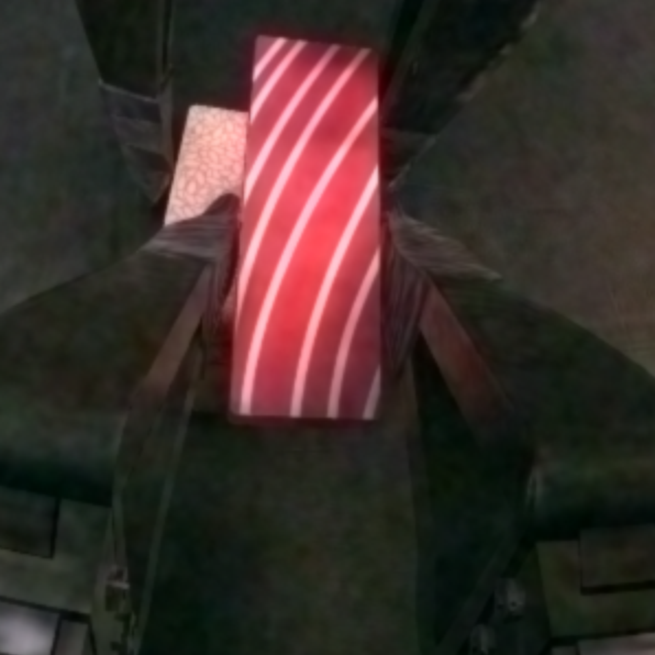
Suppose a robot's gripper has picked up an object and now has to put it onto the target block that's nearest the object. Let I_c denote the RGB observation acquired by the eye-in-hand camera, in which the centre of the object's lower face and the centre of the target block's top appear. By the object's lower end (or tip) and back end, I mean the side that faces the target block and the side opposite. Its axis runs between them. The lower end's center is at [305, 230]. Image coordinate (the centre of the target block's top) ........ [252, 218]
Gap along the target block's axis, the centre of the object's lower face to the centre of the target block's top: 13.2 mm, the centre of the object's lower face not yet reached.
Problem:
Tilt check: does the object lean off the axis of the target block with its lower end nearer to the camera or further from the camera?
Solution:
Further

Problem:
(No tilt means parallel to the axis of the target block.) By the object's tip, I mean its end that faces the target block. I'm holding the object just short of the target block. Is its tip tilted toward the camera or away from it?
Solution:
Away from the camera.

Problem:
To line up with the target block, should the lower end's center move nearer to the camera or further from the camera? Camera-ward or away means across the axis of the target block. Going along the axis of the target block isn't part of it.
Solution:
Further

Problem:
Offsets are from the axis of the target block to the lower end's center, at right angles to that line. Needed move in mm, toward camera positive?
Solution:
-10.2 mm
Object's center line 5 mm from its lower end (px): [309, 219]
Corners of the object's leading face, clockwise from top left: [252, 62], [367, 74], [373, 431], [226, 424]
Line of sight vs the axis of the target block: 39°
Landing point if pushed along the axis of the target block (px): [293, 270]
